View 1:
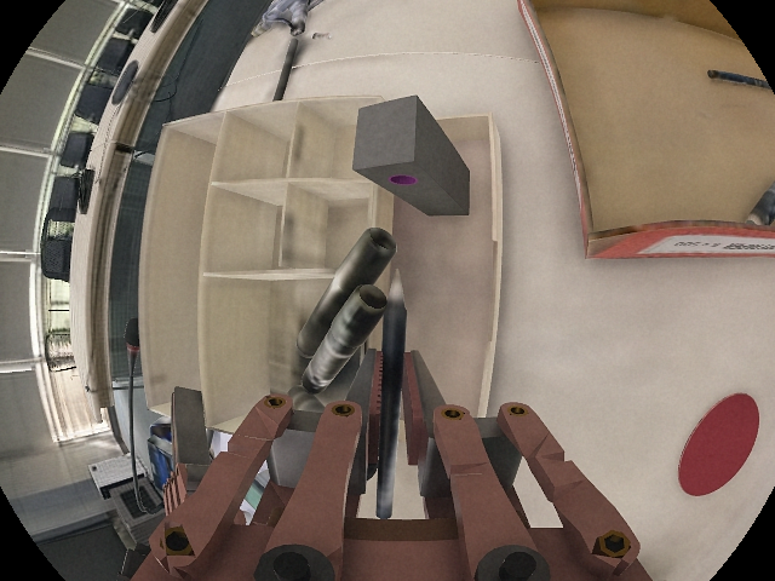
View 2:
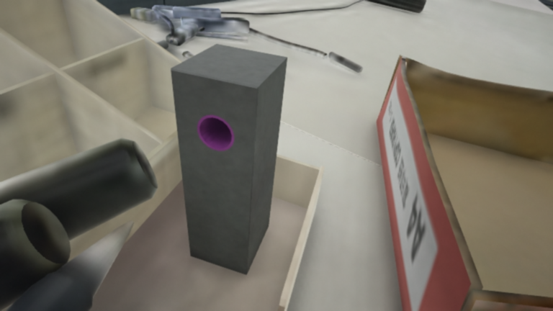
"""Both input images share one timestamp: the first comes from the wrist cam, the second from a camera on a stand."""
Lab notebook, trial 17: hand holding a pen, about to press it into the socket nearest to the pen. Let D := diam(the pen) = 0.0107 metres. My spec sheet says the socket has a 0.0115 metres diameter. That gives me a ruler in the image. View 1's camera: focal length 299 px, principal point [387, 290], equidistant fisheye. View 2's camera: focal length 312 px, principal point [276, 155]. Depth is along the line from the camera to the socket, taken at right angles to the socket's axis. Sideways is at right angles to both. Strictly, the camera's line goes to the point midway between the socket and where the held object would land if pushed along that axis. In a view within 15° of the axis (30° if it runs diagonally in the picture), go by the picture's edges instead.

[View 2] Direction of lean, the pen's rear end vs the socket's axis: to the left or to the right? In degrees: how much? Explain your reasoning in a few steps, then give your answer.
Leading end at [131, 222]
10 mm back along its center line: [100, 256]
If it were straight, that would be at [99, 255]
The difference has a component of 1.0 px to the right
At about 4.93 px/mm, that's 1.0 / 4.93 = 0.2 mm
Its rear end leans asin(0.2 / 10) = 1° that way, so its leading end points to the left
=> Right, 1°
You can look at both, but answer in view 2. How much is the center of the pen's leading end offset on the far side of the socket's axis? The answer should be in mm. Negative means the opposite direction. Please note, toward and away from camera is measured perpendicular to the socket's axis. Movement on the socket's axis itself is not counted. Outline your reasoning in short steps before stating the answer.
View 2: leading end at [131, 222], socket at [215, 133]
View 1: leading end at [397, 268], socket at [403, 180]
Let g be the gap along the axis, d the offset away from view 2's camera, and s the offset to the right in view 2
s ≈ 0.3 mm
In view 2 it looks 28.3 mm out along the axis: 0.65 g + 0.76 d = 28.3
In view 1 it looks 38.8 mm out along the axis: 0.94 g + 0.33 d + 0.06 s = 38.8
Solving: g = 40.3 mm, d = 2.8 mm
=> 2.8
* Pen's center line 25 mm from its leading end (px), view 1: [394, 324]
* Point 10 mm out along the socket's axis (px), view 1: [401, 201]
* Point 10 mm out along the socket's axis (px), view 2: [200, 148]
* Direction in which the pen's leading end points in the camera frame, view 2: [0.30, -0.55, 0.78]
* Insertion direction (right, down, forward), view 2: [0.30, -0.53, 0.80]
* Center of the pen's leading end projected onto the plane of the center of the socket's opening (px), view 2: [211, 138]
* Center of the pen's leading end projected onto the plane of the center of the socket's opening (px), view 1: [402, 182]
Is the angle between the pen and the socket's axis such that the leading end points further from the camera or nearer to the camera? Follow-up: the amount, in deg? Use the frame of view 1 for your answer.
Nearer, 1°
